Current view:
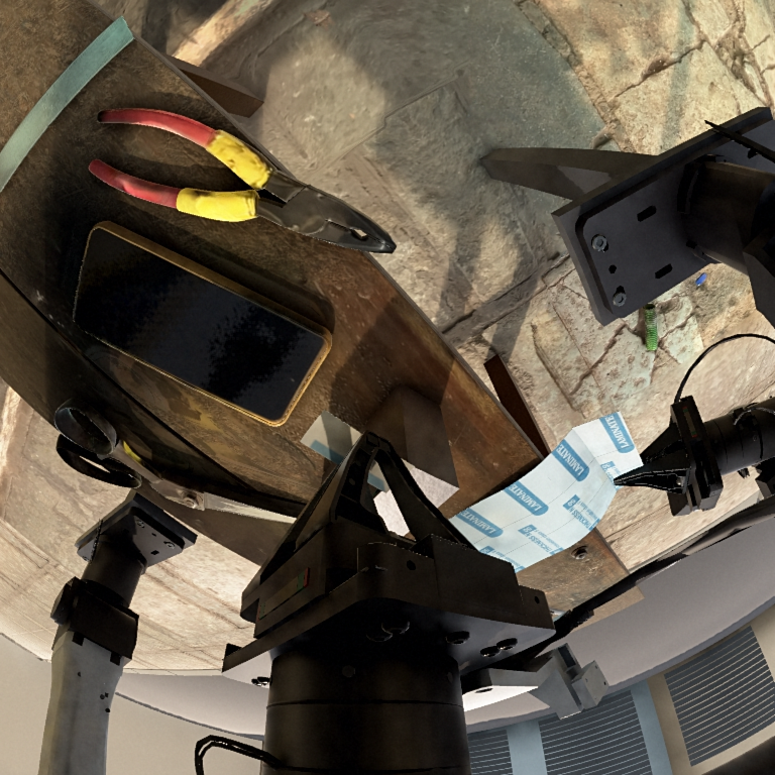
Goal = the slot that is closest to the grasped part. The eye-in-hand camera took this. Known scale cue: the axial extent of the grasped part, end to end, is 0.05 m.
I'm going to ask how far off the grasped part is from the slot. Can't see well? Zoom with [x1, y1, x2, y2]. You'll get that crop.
[260, 330, 460, 530]
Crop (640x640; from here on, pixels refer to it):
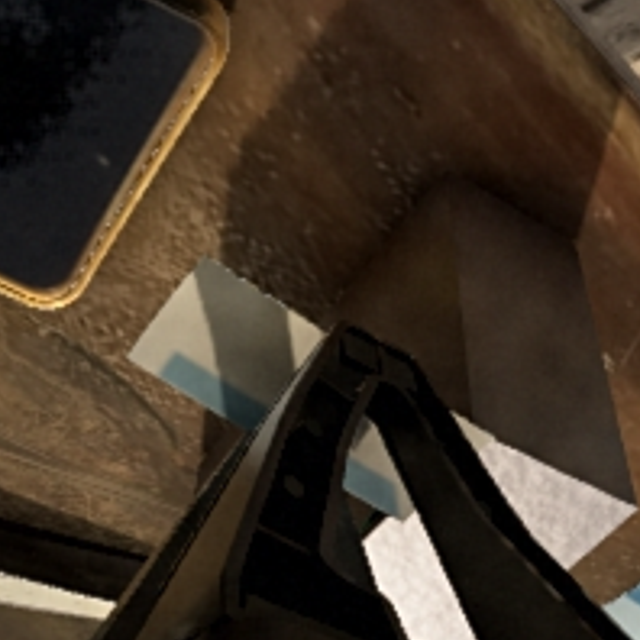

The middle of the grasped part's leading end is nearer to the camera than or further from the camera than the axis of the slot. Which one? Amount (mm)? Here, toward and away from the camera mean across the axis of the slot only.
nearer, 16 mm

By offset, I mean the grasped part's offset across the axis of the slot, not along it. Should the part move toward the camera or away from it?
away

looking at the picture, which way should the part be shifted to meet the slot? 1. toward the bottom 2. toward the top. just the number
1

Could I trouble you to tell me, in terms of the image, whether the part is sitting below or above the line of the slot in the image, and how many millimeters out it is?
Above, 4 mm

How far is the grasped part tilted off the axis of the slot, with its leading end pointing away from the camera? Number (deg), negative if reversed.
-5

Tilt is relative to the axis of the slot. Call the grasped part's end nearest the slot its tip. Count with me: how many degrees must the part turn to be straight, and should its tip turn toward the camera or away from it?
5 degrees, away from the camera.

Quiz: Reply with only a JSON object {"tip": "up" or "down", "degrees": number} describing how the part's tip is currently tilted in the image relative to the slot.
{"tip": "down", "degrees": 6}
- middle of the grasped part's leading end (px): (448, 478)
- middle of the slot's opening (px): (402, 484)
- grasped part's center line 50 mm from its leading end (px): (165, 304)
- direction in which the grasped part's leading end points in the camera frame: [0.80, 0.55, 0.24]
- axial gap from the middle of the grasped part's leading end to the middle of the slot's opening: 1 mm
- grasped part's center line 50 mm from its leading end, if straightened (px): (153, 337)
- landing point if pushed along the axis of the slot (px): (454, 481)
